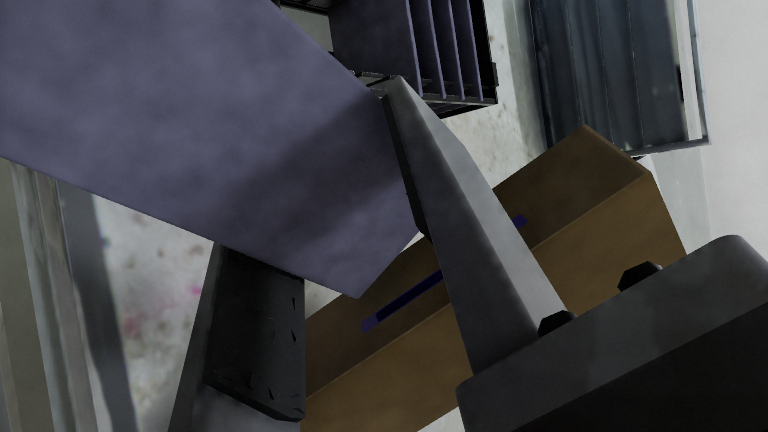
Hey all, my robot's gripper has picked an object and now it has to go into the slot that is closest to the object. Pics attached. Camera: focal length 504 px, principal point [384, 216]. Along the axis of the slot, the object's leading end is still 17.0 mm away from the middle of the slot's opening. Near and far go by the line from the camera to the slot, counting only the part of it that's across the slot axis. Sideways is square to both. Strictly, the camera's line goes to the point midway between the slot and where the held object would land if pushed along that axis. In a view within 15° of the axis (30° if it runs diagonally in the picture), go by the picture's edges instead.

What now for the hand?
Swing the object's tail end 11° right and 14° away from the camera, pivoting on its leading end. Turn it 9° clockwise, as seen from its tail end. Shift the object 0.6 mm left and 0.6 mm toward the camera. Then push it straight in.
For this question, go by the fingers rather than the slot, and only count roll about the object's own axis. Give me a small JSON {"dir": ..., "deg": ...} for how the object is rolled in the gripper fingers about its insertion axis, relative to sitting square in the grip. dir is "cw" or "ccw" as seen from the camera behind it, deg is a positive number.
{"dir": "ccw", "deg": 15}
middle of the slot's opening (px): [440, 274]
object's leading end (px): [409, 238]
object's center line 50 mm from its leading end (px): [277, 157]
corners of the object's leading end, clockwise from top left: [462, 174], [468, 179], [358, 300], [355, 294]
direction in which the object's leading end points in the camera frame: [0.60, 0.38, 0.71]
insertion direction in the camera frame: [0.57, 0.62, 0.54]
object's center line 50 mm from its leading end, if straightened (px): [291, 108]
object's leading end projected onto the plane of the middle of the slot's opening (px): [440, 272]
